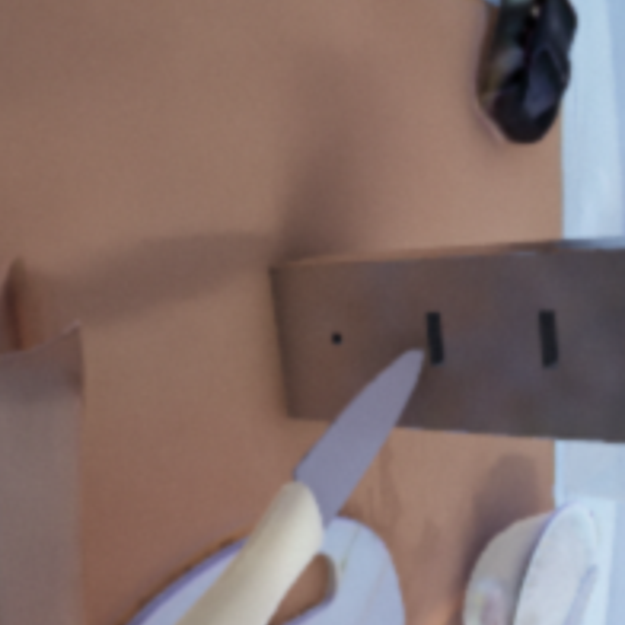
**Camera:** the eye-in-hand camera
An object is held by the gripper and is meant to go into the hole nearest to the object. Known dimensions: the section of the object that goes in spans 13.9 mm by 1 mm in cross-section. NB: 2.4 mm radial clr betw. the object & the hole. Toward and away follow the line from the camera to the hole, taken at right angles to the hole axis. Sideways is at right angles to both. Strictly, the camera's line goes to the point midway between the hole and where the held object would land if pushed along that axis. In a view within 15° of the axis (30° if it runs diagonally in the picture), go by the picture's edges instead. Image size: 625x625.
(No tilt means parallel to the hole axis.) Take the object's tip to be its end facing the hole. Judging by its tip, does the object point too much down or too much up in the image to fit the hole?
up
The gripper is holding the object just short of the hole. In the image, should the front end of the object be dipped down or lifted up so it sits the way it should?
down
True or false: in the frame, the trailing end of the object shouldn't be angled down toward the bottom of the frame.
True
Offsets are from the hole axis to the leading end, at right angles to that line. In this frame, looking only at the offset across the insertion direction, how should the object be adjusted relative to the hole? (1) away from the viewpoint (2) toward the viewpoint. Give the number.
2
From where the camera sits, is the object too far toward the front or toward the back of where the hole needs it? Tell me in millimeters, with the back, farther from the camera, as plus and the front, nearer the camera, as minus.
+3.5 mm
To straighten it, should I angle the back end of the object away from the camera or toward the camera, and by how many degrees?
Away from the camera, 9.8 degrees
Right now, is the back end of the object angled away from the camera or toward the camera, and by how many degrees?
Toward the camera, 9.8 degrees
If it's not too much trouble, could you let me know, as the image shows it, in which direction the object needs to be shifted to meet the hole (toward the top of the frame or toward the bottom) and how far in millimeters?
Toward the top of the frame, 2.3 mm
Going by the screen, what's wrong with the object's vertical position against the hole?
It's low
